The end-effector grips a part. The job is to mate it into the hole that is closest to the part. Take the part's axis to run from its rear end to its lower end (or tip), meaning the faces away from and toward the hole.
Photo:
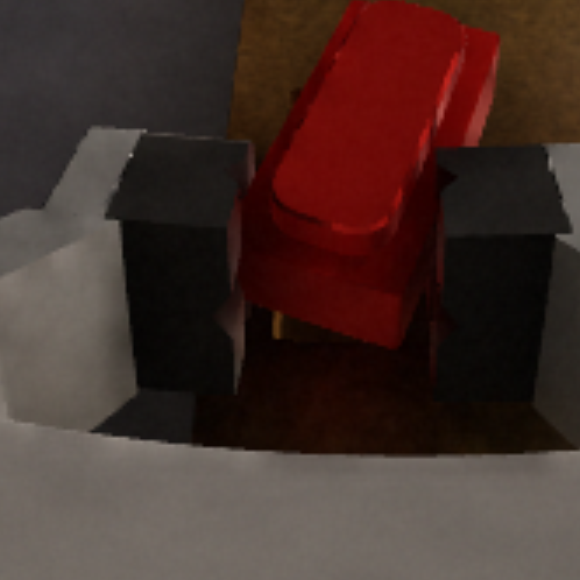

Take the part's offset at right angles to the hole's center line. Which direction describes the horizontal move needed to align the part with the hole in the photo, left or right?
Left
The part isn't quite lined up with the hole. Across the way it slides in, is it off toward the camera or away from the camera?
toward
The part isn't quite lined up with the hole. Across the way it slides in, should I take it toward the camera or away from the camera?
away
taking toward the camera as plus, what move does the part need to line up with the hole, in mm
-4 mm
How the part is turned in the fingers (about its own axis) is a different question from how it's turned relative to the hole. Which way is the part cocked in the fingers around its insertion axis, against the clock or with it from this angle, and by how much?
With the clock, 19°
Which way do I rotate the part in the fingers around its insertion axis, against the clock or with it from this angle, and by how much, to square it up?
Against the clock, 19°
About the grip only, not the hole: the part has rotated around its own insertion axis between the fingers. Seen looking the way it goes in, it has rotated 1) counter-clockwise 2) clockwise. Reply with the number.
2
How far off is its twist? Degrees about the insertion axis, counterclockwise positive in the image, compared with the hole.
-20
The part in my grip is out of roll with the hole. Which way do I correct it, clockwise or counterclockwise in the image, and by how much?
Counterclockwise, by 20°.
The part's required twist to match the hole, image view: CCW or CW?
CCW
